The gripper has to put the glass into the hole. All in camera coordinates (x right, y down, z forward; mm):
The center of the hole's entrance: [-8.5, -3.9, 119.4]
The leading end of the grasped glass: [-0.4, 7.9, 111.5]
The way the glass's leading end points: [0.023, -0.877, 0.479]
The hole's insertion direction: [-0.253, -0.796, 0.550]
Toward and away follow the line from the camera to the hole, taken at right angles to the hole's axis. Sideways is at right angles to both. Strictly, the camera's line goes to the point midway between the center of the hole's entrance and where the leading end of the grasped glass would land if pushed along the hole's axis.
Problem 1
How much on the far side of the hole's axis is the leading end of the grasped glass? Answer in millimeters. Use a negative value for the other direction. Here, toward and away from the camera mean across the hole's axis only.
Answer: 1
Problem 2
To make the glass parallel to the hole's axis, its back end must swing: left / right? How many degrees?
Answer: 17° right
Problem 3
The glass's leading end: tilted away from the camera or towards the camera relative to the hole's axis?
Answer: towards
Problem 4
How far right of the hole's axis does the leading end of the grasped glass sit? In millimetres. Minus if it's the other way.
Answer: 4
